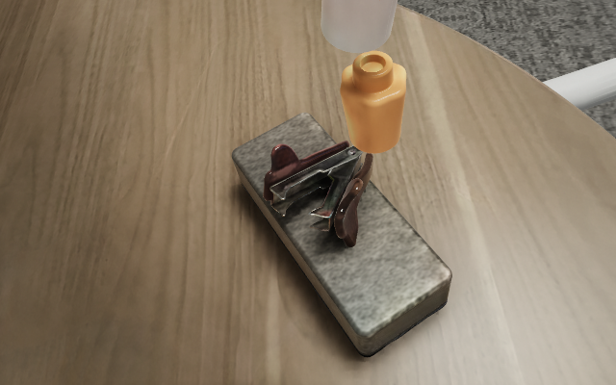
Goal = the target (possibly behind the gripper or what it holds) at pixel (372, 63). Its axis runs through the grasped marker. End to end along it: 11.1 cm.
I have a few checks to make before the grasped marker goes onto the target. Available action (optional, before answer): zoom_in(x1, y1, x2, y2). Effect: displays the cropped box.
zoom_in(260, 0, 400, 140)
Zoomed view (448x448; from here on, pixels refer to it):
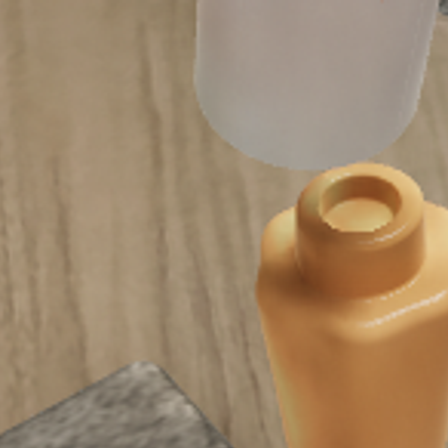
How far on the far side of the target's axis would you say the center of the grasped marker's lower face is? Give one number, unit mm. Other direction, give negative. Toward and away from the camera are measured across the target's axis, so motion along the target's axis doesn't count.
-0.3
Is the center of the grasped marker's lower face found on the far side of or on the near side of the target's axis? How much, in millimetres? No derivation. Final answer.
0.3 mm to the near side
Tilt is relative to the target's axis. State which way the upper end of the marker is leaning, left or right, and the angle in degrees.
Right, 8 degrees
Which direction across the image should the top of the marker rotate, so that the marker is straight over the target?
Left
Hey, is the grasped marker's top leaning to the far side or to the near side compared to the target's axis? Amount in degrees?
9° to the near side
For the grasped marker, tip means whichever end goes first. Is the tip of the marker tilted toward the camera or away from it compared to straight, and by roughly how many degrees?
Away from the camera, 9°
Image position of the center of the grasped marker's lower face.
(306, 84)
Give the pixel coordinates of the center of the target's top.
(359, 202)
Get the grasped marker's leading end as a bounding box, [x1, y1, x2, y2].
[194, 1, 418, 172]
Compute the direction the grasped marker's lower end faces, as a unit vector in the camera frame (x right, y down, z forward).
[-0.01, 0.44, 0.90]
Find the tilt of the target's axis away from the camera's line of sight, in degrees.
48
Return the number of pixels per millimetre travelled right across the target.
12.0
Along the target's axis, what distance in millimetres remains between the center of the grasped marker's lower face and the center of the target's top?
12.5 mm
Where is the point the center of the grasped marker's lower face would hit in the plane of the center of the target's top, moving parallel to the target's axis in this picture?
(314, 208)
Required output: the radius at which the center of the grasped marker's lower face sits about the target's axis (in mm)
3.8
